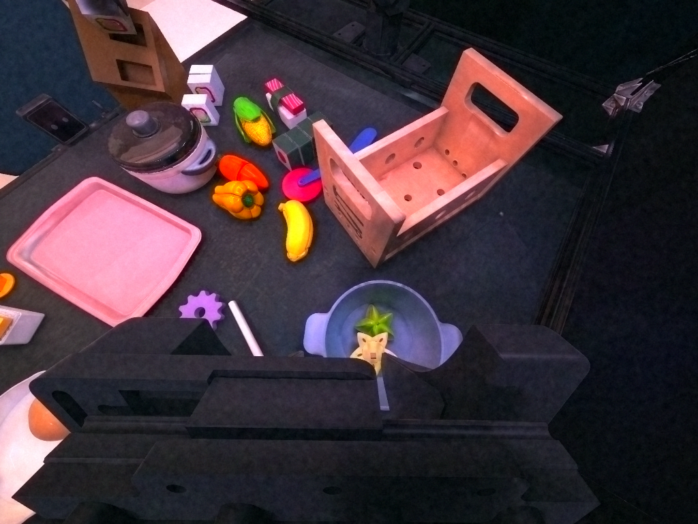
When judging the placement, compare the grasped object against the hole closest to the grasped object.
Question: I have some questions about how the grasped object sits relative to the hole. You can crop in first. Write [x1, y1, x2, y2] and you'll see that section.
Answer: [60, 0, 170, 110]
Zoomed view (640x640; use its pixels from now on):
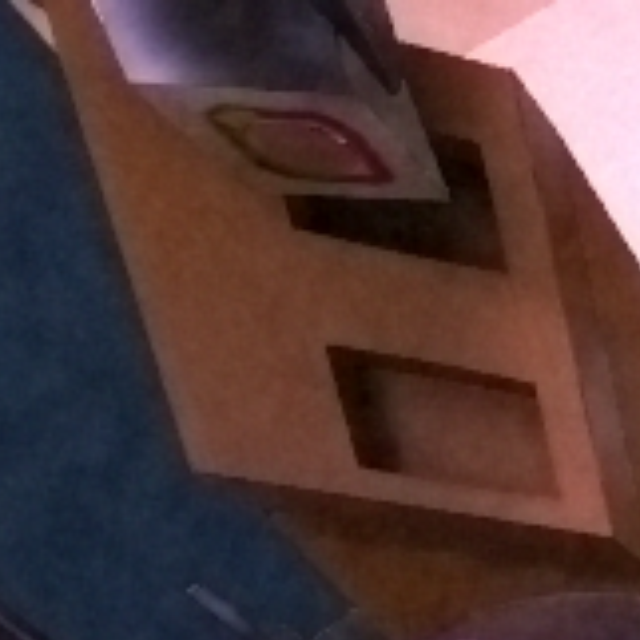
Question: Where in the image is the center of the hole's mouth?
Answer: (386, 185)
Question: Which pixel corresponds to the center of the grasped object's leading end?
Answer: (326, 132)
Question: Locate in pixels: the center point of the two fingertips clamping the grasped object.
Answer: (281, 58)
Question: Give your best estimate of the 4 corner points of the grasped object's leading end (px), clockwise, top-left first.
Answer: (192, 58), (402, 72), (452, 201), (250, 192)
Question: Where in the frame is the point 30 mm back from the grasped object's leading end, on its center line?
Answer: (234, 37)
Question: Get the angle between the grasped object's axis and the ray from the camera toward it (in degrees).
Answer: 28 degrees
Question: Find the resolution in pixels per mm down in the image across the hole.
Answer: 6.2
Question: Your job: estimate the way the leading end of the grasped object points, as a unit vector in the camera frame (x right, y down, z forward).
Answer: [-0.35, -0.35, 0.87]
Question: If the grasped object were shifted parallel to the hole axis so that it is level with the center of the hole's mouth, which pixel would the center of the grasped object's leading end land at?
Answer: (335, 141)
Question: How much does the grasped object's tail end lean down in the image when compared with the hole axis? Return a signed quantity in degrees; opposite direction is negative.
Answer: -1
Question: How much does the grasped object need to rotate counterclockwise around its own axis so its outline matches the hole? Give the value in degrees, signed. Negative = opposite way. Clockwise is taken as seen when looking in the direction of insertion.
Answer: -10
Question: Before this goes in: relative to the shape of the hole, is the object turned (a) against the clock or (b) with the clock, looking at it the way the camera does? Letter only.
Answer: a
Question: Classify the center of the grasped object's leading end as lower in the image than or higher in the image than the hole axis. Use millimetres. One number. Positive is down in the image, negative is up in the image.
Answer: -6.2
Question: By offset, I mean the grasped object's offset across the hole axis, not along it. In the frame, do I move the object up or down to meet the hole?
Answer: down
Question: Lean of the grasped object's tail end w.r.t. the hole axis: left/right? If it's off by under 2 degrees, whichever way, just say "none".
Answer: none
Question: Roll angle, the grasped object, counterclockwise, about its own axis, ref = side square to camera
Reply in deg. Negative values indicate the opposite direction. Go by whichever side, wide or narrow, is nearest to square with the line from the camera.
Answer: -33
